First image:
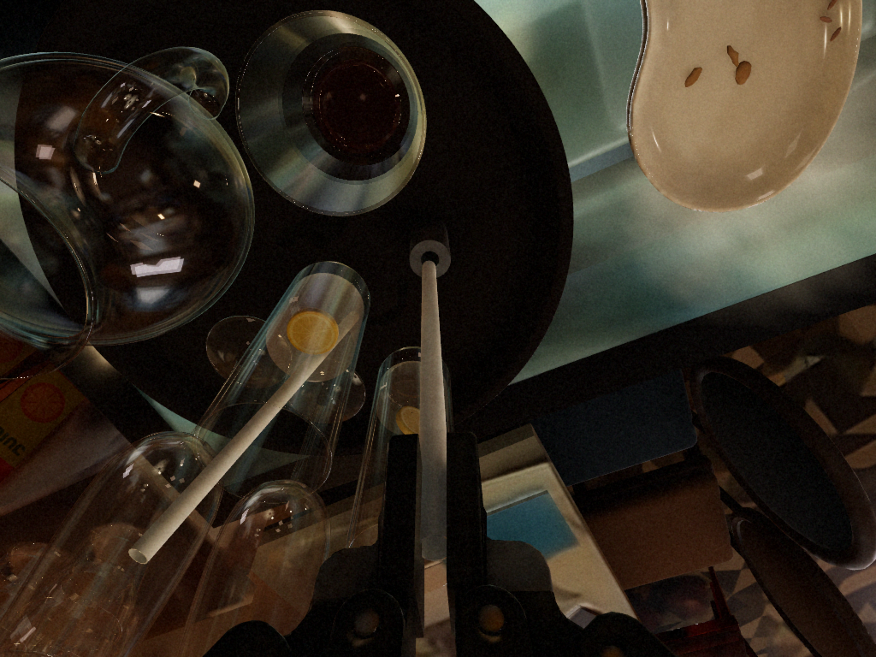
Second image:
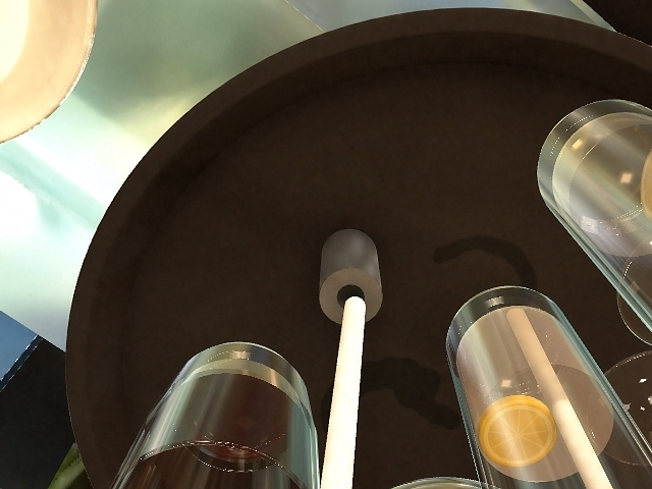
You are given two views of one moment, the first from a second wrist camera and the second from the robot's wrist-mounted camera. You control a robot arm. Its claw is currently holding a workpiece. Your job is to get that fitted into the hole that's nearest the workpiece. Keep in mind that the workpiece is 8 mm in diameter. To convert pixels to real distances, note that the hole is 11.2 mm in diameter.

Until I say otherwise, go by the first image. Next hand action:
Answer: Tilt the workpiece's back end 4 degrees to the far side, pivoting on its leading end. Move the workpiece 1.4 mm to the near side. Then guide it straight in.
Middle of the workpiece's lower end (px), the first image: (428, 267)
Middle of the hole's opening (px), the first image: (429, 259)
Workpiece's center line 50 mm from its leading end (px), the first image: (429, 297)
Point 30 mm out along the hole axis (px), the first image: (430, 279)
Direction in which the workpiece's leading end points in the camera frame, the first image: [-0.02, -0.42, 0.91]
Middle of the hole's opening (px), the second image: (350, 297)
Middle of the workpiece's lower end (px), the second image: (355, 305)
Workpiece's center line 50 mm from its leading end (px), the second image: (348, 374)
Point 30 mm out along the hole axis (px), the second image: (351, 331)
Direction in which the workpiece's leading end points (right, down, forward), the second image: [0.08, -0.37, 0.93]
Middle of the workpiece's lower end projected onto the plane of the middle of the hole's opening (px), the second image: (354, 297)
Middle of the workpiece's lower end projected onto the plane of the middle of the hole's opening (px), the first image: (428, 262)
